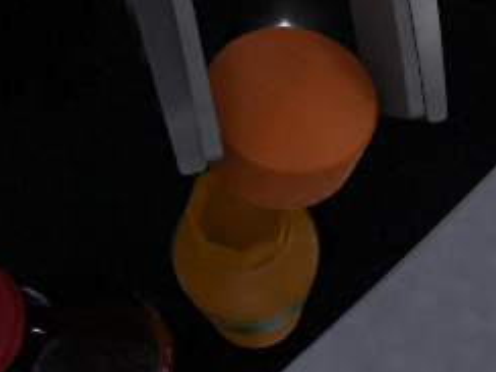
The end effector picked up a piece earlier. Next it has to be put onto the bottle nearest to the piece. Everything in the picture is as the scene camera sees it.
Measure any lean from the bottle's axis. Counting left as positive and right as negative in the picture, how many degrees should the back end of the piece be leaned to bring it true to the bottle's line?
6.7°
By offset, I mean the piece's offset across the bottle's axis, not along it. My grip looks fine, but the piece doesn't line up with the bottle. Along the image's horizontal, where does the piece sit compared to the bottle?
To the right of it.
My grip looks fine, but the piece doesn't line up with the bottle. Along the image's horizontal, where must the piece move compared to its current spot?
To the left of it.
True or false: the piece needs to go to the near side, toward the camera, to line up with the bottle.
True
